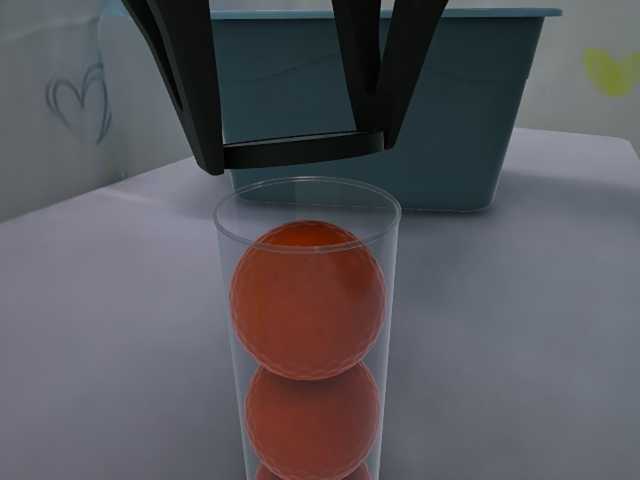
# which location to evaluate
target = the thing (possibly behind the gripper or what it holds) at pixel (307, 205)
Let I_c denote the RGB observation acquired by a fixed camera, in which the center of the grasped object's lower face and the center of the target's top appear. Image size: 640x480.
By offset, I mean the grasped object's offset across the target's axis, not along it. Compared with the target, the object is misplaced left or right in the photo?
Left
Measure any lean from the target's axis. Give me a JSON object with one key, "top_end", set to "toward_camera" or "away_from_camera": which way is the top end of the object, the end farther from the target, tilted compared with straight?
{"top_end": "away_from_camera"}
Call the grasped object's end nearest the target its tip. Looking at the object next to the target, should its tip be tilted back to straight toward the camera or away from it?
Its tip should be tilted back away from the camera.
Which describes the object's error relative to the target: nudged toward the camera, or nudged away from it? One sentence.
It's nudged away from the camera.
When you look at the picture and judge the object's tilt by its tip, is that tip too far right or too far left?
The tip is too far right.
